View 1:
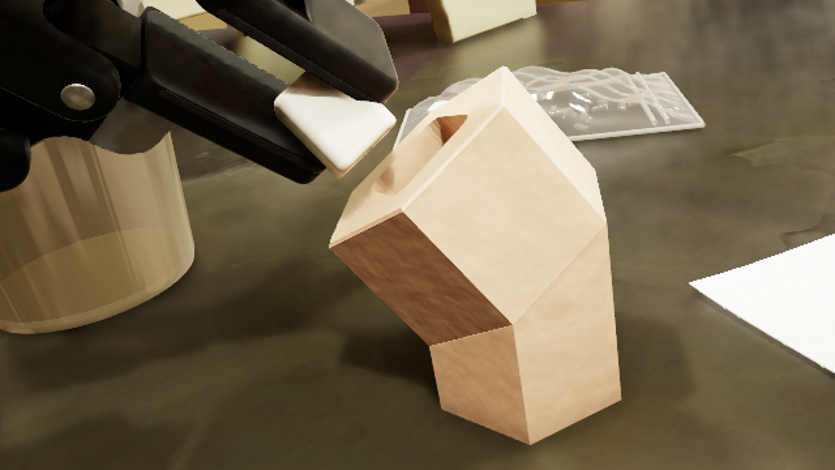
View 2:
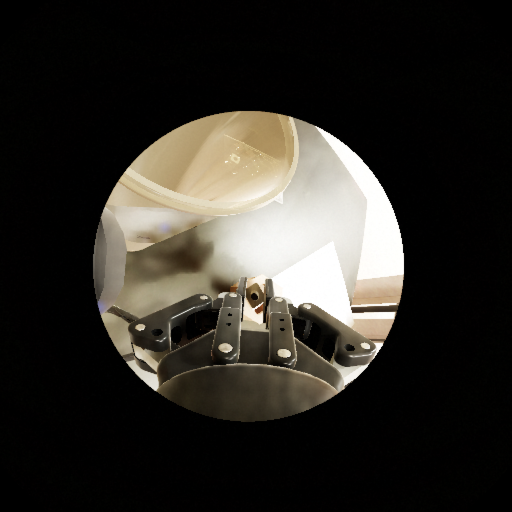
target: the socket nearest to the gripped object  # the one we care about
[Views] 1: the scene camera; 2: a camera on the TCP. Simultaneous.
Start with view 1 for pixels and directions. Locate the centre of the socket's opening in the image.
[417, 153]

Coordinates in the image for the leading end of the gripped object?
[367, 151]

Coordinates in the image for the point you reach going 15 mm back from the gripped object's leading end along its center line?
[309, 92]

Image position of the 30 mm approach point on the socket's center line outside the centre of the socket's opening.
[299, 28]

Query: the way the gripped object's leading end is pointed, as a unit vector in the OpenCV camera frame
[0.70, 0.71, 0.10]

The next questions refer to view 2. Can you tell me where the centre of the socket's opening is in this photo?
[260, 299]

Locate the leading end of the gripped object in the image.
[254, 298]

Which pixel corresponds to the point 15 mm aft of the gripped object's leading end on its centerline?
[254, 295]

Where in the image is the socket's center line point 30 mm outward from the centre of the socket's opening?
[265, 299]

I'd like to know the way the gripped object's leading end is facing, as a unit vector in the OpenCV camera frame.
[-0.04, 0.33, 0.94]

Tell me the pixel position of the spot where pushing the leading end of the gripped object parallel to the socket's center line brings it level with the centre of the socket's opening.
[253, 298]

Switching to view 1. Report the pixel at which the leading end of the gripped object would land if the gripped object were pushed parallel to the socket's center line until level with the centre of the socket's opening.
[390, 175]

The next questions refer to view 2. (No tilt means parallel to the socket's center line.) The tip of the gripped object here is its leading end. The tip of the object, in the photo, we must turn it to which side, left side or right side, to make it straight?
left

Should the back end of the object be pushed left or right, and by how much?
Right, 4°

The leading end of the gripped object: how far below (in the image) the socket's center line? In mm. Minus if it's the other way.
-1

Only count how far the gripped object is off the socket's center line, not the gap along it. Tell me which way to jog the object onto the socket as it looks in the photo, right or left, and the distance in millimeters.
Right, 7 millimeters

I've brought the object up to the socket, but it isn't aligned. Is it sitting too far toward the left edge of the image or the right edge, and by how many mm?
The left edge, 7 mm

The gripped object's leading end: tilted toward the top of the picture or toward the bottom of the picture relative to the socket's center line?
Down

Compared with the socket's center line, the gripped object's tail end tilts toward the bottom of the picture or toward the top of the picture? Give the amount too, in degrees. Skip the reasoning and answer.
Up, 9 degrees

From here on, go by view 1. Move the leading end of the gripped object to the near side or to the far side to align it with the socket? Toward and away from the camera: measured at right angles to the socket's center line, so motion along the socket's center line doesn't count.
Near side

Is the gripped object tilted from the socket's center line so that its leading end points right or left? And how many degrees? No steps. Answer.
Right, 1 degree
